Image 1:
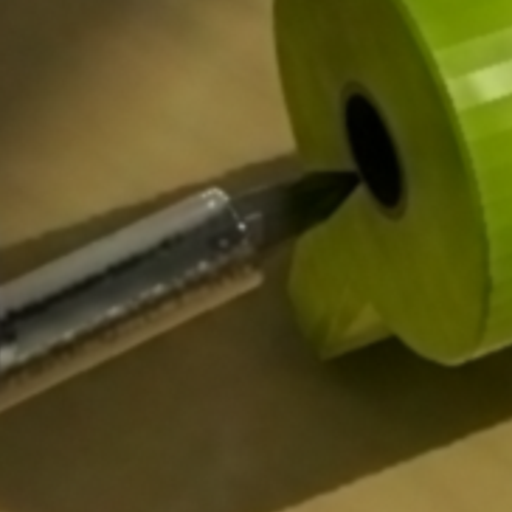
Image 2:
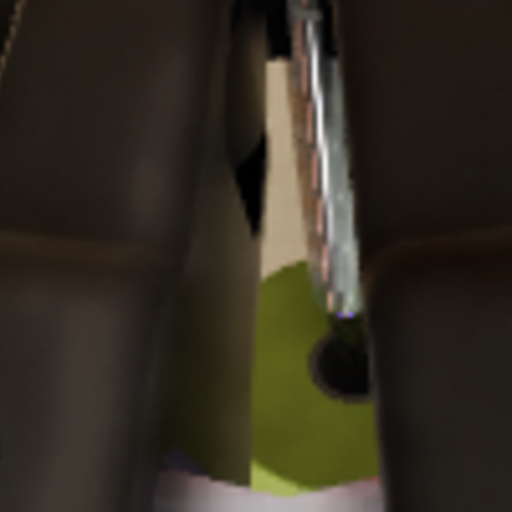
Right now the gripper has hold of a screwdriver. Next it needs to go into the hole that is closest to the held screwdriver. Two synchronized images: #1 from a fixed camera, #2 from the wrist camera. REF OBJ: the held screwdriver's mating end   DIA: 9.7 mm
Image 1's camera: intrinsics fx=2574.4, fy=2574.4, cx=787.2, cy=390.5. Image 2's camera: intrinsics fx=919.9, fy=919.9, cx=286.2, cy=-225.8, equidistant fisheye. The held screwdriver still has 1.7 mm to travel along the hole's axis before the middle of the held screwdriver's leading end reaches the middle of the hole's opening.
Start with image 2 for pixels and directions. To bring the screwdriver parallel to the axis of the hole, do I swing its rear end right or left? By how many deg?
right, 1.2°
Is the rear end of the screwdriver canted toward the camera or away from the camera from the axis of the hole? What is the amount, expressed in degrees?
away, 8.2°
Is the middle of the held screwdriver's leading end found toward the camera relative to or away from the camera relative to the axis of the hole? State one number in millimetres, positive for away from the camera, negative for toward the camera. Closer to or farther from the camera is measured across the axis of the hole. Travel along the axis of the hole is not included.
+2.2
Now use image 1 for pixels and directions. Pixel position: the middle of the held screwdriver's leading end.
(358, 176)
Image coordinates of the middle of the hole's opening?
(373, 151)
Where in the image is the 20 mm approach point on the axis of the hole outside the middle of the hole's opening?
(169, 218)
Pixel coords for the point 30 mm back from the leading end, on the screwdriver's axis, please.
(58, 320)
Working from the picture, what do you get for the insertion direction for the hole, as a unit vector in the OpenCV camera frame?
[0.83, -0.34, 0.45]
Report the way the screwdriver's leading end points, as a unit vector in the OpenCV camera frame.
[0.82, -0.45, 0.35]
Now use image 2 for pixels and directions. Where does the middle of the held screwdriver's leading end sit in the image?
(353, 344)
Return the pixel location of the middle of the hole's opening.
(356, 362)
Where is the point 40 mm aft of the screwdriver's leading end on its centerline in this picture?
(334, 136)
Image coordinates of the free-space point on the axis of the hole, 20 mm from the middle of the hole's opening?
(353, 290)
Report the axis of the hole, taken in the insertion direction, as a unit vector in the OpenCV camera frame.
[0.08, 0.90, 0.42]
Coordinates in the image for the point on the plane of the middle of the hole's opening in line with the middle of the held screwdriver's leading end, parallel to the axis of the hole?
(353, 350)
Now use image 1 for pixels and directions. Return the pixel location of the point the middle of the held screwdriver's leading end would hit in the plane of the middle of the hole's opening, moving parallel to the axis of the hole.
(375, 171)
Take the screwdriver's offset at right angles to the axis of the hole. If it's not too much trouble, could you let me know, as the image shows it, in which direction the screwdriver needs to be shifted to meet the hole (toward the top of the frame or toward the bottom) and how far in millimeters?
Toward the top of the frame, 1.8 mm
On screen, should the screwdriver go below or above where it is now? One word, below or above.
above
